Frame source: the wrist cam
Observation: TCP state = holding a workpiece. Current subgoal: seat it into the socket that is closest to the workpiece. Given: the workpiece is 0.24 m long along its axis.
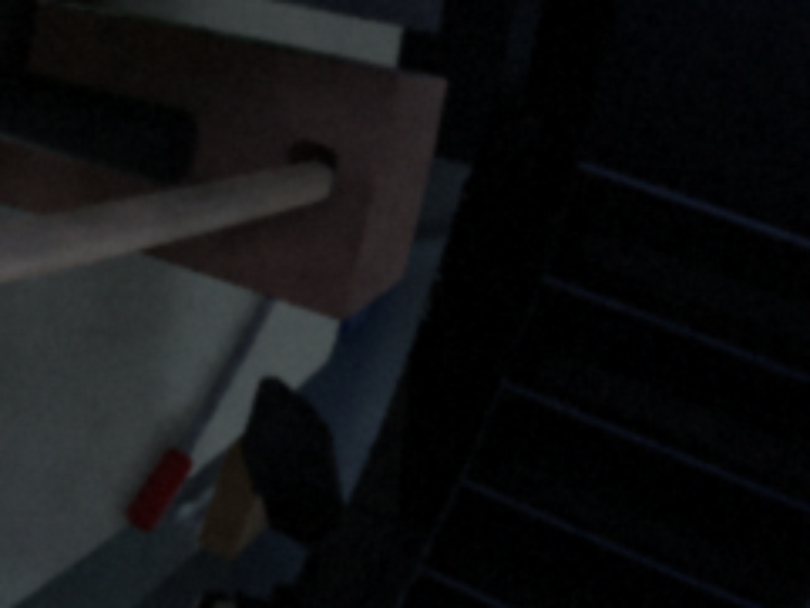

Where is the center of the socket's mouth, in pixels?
(309, 168)

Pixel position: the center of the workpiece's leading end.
(317, 179)

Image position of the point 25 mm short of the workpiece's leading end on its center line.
(271, 191)

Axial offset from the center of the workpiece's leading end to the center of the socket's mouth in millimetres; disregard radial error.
Can't tell exactly from this far: roughly 0 to 13 mm. A closer look would help.

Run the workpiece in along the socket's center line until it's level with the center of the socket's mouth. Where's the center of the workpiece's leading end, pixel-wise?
(323, 178)

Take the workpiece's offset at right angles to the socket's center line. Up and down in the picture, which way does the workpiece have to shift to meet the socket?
Up

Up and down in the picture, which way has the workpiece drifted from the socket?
Down

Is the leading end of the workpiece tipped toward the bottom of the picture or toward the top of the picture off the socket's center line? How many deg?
0°

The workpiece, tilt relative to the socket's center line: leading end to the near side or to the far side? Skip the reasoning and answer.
Near side

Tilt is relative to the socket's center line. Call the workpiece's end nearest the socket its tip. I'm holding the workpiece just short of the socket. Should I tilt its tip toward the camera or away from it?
Away from the camera.

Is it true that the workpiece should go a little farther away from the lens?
Yes

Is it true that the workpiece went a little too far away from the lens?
No
